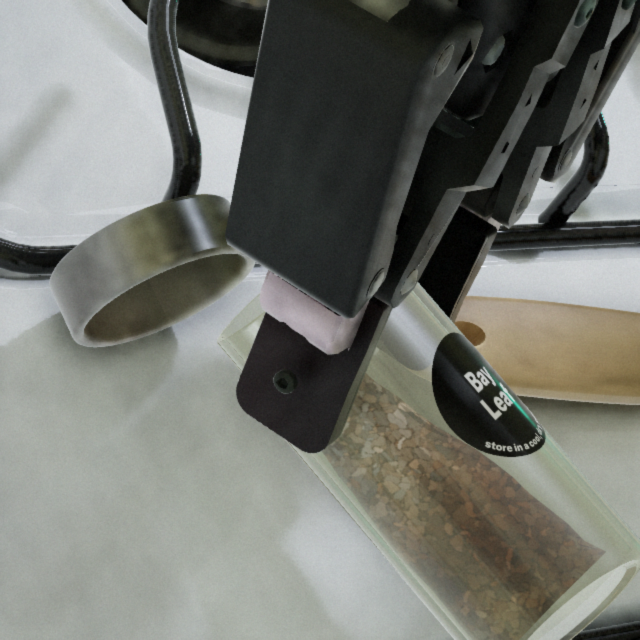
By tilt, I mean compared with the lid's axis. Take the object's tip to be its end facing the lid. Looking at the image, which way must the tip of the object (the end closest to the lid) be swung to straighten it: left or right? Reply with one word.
right
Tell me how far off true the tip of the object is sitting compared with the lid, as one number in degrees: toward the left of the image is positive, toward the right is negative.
14.4°
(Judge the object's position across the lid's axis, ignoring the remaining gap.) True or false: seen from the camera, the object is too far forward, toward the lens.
True
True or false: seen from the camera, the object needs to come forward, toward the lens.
False
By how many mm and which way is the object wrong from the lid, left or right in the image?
24.2 mm right
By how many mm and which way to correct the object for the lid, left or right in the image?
24.2 mm left
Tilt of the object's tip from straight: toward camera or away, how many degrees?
Toward, 8.2°
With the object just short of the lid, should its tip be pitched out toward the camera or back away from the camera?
Back away from the camera
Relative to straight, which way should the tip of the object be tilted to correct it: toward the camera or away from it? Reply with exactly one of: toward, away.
away
